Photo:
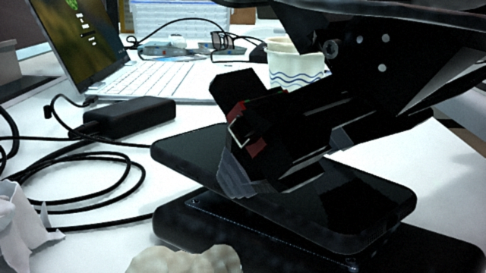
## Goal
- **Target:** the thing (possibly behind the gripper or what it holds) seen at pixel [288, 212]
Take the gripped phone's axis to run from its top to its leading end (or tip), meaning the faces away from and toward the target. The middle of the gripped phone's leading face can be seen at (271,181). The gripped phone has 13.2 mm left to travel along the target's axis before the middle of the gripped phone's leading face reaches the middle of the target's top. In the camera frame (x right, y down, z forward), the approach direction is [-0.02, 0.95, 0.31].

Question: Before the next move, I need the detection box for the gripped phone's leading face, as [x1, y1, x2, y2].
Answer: [144, 132, 419, 262]

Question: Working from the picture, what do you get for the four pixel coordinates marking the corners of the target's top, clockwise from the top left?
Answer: (181,202), (242,173), (403,222), (357,270)

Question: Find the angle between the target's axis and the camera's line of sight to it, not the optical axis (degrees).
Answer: 63

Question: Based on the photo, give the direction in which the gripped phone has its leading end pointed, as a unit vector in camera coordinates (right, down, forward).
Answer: [-0.05, 0.93, 0.35]

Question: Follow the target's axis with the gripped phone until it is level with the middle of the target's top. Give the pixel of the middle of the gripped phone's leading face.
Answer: (270,199)

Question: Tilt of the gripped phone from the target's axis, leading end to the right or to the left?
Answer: left

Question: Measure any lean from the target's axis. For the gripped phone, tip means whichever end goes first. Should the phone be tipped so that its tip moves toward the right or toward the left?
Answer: Its tip should move toward the right.

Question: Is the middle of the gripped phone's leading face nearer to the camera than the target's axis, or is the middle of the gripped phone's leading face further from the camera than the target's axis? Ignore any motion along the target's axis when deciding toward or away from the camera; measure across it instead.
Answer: further

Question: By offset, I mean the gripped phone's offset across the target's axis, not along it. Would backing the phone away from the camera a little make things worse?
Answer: Yes

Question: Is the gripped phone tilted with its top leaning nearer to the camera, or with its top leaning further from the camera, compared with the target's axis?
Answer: nearer

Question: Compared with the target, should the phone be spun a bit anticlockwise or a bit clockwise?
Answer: anticlockwise

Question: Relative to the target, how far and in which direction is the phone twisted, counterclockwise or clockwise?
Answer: It's twisted 6° clockwise.

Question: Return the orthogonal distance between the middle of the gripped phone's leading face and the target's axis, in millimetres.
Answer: 20.1
